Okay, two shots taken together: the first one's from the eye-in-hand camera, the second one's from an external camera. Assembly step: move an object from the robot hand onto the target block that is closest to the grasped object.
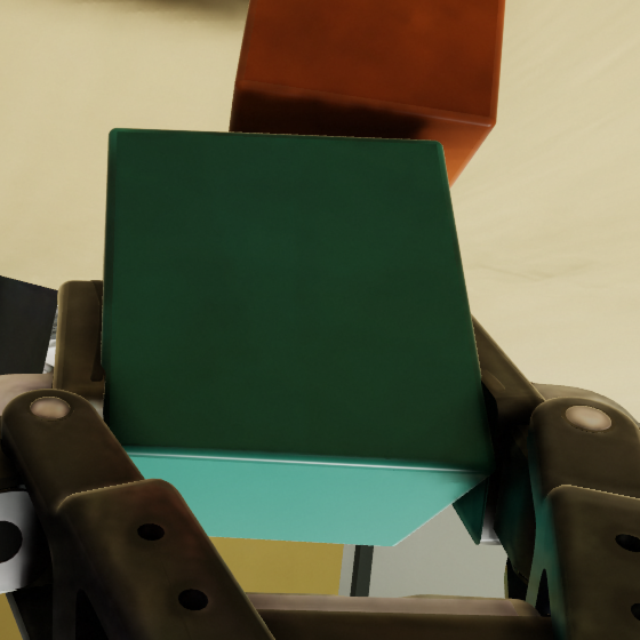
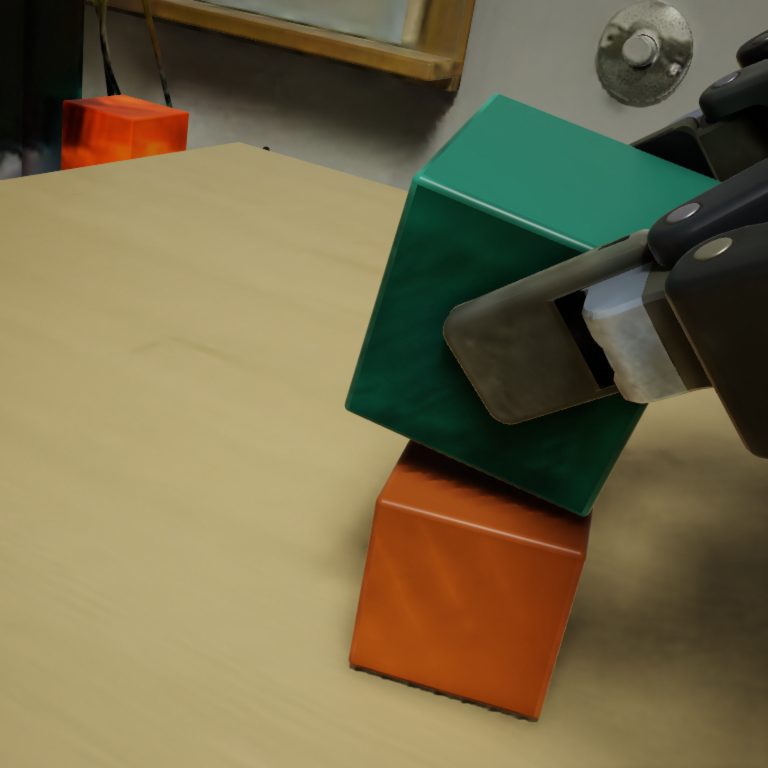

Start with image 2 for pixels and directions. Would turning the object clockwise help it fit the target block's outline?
No.
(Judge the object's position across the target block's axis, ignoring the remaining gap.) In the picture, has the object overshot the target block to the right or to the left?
It has overshot to the left.
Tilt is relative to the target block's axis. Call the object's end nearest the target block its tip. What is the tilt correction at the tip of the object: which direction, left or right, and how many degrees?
Right, 8.6°
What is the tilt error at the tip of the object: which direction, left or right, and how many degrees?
Left, 8.6°
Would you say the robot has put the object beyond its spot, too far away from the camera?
Yes
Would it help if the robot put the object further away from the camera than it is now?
No
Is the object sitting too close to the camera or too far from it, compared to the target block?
Too far
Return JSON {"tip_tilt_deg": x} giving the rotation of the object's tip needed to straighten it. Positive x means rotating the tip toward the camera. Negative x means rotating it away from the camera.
{"tip_tilt_deg": 10.6}
